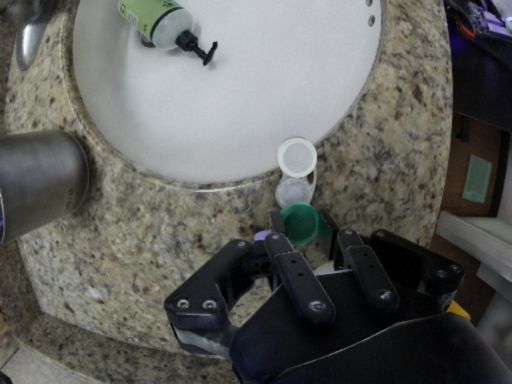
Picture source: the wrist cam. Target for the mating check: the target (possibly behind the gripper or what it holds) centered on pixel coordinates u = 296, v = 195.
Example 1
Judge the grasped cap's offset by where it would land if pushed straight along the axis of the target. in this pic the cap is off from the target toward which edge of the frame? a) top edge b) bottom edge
b
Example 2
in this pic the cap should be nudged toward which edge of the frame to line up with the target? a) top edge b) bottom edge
a
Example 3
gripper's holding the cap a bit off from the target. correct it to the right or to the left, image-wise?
to the right
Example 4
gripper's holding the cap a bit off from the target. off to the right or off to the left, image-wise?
to the left
